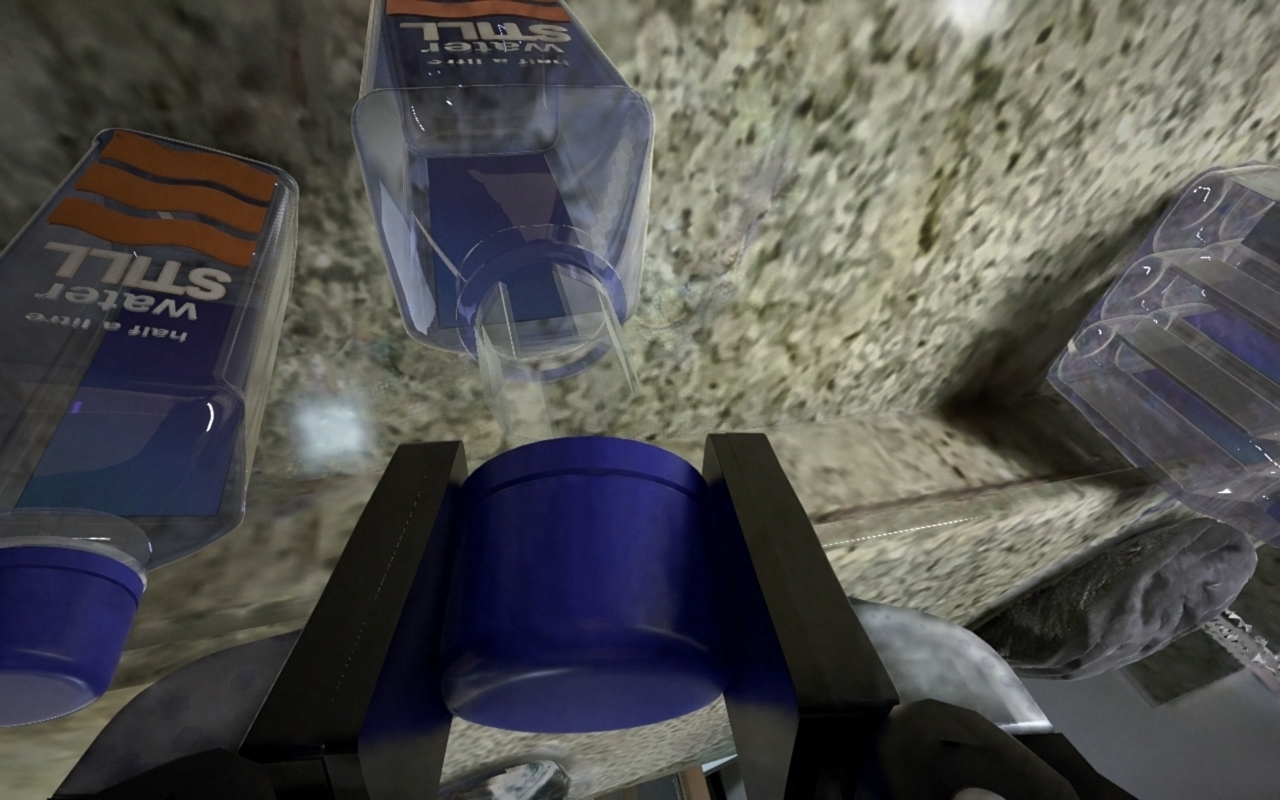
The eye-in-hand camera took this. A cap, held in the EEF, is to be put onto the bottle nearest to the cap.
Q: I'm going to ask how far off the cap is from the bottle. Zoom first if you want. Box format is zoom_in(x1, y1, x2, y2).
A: zoom_in(350, 100, 1040, 790)
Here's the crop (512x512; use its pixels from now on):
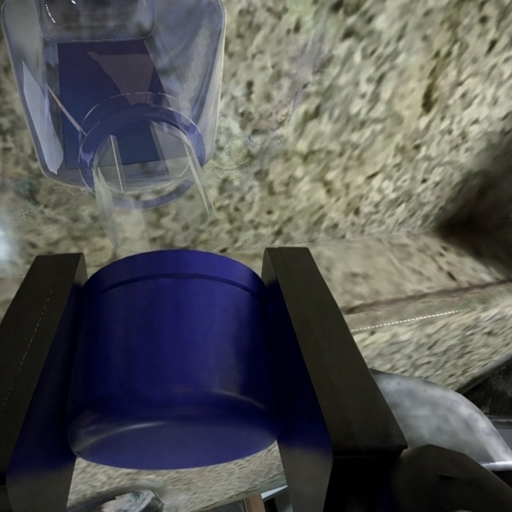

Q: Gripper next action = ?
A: Tilt the cap's back end 13 degrees right, pivoting on its leading end. Shift the cap 1.6 mm right and 6.0 mm to the far side. Then push it straight on.
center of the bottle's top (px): [161, 220]
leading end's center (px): [175, 305]
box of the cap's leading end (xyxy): [79, 249, 267, 345]
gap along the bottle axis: 26.0 mm
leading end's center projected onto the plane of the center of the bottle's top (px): [148, 203]
